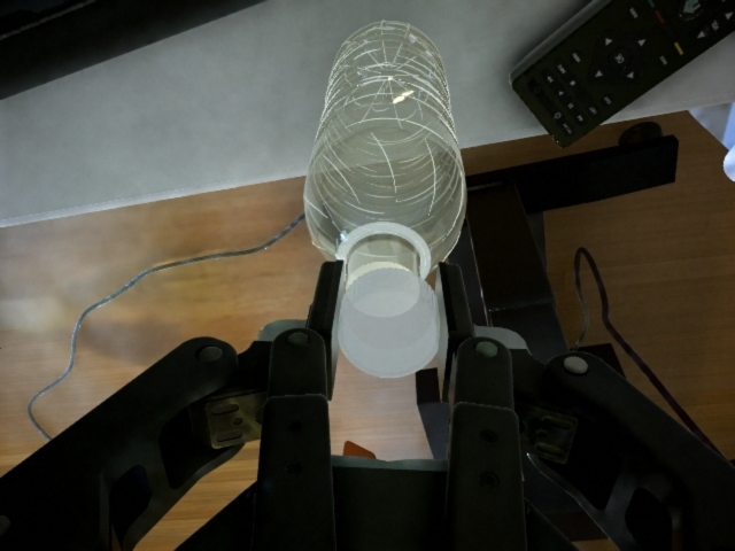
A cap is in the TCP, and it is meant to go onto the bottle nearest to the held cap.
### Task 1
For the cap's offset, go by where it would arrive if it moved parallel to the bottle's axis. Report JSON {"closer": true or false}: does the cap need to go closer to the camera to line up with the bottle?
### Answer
{"closer": false}
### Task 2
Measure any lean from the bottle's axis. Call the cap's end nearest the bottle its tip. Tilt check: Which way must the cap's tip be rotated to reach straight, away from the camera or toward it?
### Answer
The tip must be rotated 15° toward the camera.
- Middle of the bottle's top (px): [382, 290]
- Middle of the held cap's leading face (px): [389, 312]
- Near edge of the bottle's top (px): [383, 261]
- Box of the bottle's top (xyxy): [345, 261, 420, 317]
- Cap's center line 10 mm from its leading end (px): [389, 329]
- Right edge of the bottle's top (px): [420, 291]
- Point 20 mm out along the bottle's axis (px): [381, 336]
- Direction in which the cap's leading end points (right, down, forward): [0.04, -0.42, 0.91]
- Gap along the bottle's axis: 14.4 mm
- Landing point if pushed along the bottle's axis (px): [389, 280]
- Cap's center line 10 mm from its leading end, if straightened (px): [389, 337]
